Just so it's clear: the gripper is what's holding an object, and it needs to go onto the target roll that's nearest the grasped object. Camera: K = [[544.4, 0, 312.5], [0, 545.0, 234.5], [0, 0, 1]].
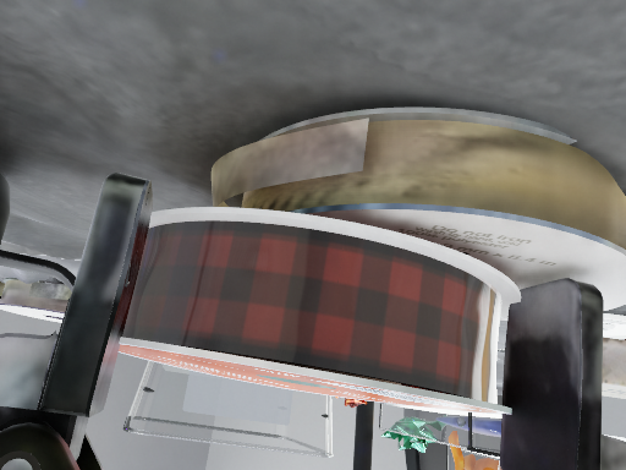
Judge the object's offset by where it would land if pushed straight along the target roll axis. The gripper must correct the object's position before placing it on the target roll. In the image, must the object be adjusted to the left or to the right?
To the right

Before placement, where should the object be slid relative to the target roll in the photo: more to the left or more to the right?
It should be slid more to the right.

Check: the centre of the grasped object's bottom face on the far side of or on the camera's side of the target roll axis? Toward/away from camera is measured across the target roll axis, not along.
Far side

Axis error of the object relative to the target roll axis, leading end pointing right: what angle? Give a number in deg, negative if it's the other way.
1.2

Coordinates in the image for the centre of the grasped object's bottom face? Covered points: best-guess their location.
(314, 280)

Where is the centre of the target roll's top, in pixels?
(361, 275)

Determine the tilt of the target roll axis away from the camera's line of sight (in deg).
76.1

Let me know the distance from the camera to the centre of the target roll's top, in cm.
13.8 cm

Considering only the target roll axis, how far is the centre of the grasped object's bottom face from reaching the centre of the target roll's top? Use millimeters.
2 mm

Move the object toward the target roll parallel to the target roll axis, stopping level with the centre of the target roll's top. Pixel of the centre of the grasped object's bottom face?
(315, 272)
